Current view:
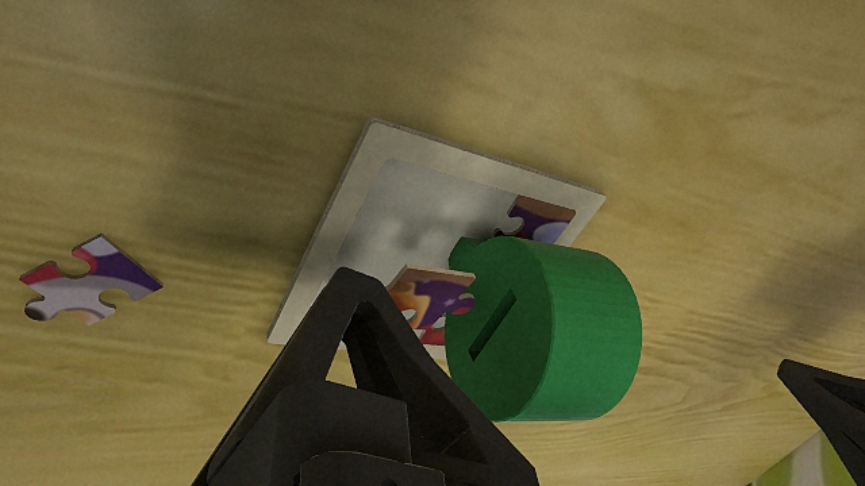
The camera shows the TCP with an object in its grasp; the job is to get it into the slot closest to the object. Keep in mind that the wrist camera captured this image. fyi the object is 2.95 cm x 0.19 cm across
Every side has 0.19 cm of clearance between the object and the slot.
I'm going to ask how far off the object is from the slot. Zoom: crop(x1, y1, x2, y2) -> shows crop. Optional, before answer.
crop(340, 200, 560, 420)
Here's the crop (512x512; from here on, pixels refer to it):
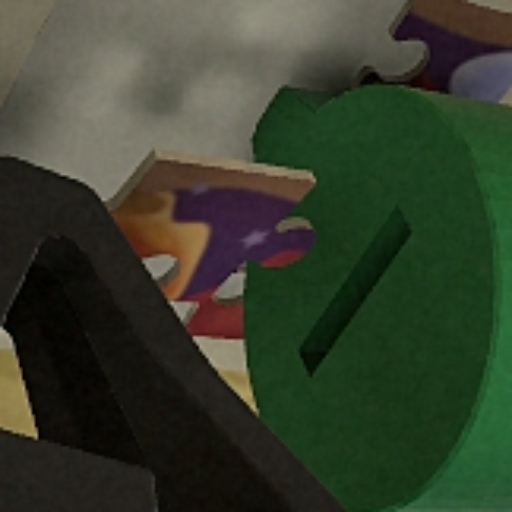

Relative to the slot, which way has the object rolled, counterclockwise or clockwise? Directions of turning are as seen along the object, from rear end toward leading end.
Clockwise

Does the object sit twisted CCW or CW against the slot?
It sits twisted 5.1° CW.

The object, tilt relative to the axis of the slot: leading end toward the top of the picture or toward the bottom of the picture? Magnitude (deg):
Up, 0.2°

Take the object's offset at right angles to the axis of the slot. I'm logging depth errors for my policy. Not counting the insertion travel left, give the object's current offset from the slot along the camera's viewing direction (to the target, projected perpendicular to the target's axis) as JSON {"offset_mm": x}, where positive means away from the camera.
{"offset_mm": 3.6}

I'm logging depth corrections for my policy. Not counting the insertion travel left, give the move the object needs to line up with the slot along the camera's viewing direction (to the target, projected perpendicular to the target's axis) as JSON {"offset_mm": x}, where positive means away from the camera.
{"offset_mm": -3.6}

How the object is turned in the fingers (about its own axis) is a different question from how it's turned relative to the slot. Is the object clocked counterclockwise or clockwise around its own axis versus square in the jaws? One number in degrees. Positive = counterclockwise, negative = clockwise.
-0.2

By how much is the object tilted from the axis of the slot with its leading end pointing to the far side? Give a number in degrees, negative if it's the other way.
11.0

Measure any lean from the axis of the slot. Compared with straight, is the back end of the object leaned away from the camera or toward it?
Toward the camera

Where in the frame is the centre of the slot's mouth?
[352, 294]

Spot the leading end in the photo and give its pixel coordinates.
[306, 245]

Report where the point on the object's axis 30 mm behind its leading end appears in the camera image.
[154, 229]

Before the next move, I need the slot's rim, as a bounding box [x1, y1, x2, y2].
[297, 204, 412, 378]

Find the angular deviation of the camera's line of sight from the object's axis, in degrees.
45.4°

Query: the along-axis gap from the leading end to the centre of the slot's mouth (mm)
6.6 mm

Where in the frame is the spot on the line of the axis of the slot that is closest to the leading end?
[316, 291]

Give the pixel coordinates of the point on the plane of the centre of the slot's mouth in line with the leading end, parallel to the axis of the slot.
[342, 248]

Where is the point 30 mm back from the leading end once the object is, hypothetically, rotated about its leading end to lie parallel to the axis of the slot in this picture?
[132, 227]
